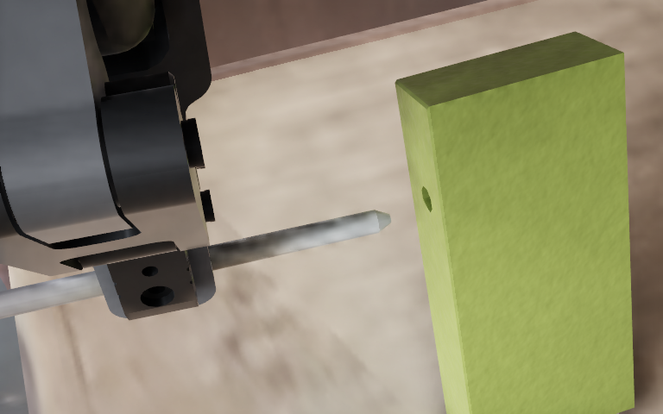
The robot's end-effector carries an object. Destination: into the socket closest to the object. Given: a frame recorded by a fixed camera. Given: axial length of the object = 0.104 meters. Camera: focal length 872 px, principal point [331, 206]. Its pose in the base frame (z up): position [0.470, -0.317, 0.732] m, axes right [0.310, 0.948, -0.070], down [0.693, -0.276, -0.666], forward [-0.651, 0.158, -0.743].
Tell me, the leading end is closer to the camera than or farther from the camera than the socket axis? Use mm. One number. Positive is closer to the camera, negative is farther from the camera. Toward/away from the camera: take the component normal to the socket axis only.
1.3
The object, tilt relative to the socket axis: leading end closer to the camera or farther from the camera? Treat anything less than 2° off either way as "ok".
Closer
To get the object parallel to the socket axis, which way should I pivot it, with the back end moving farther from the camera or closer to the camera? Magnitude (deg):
3° closer
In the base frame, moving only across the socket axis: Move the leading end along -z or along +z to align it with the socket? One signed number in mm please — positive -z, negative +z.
-0.1
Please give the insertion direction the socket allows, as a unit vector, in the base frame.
[0.00, 1.00, 0.00]
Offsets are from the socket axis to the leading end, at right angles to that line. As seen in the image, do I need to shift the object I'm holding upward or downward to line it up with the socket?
upward
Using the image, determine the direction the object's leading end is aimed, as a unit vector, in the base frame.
[0.09, 1.00, 0.00]
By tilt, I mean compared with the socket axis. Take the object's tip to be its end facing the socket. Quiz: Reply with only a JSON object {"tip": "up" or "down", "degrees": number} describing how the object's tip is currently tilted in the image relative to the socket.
{"tip": "down", "degrees": 4}
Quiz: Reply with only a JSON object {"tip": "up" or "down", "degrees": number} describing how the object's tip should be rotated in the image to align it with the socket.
{"tip": "up", "degrees": 4}
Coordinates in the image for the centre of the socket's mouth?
[426, 199]
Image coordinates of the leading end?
[390, 218]
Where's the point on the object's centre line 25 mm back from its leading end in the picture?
[278, 243]
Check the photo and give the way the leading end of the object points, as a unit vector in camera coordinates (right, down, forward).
[0.97, -0.21, 0.10]
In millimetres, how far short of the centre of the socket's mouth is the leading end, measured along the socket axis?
9.5 mm
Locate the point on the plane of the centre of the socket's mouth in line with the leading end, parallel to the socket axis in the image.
[430, 206]
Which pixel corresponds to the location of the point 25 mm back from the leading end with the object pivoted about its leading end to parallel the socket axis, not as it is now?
[281, 250]
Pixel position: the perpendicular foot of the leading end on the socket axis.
[386, 211]
